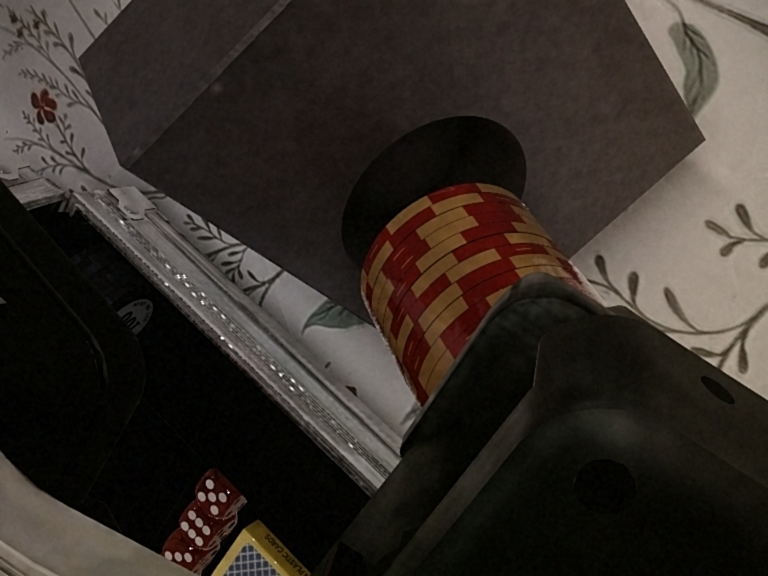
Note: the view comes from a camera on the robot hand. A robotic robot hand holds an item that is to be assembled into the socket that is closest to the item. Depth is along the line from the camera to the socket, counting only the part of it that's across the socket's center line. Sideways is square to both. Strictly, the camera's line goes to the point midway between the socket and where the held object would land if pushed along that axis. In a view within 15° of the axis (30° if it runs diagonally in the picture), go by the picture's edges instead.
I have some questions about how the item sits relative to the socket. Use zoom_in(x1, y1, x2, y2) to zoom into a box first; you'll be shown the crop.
zoom_in(230, 30, 590, 390)
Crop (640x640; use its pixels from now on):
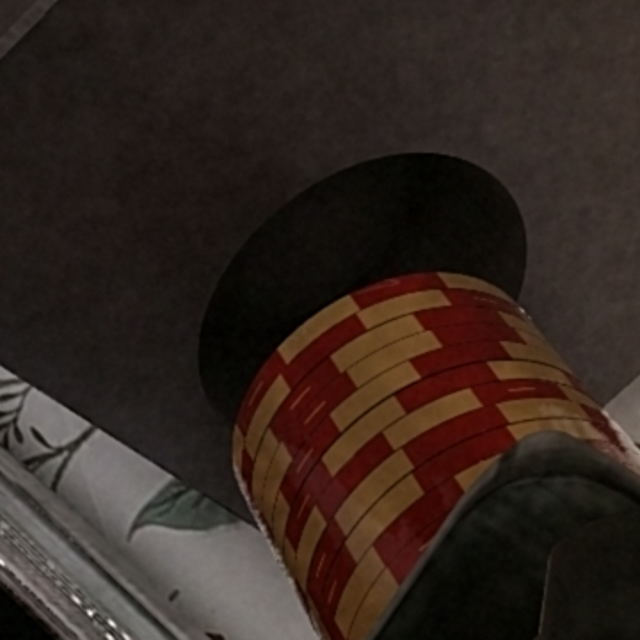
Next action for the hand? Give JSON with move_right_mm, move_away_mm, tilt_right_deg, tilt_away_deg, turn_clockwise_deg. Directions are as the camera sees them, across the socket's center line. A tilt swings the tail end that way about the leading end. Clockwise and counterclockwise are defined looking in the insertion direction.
{"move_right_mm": 5.2, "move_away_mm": -1.9, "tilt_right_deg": 2, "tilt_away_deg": 4, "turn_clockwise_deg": 0}
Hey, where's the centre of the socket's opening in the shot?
[367, 313]
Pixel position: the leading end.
[388, 413]
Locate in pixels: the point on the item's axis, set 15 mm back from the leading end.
[442, 493]
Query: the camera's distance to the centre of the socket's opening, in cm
19.8 cm
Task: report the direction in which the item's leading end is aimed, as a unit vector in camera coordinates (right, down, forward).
[-0.35, -0.62, 0.70]
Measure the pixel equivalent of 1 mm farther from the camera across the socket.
5.6
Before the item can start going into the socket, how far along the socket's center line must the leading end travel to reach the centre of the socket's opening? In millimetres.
13 mm
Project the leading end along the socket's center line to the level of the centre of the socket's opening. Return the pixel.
[340, 346]
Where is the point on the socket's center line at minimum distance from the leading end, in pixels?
[417, 378]
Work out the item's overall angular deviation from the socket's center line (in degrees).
4°
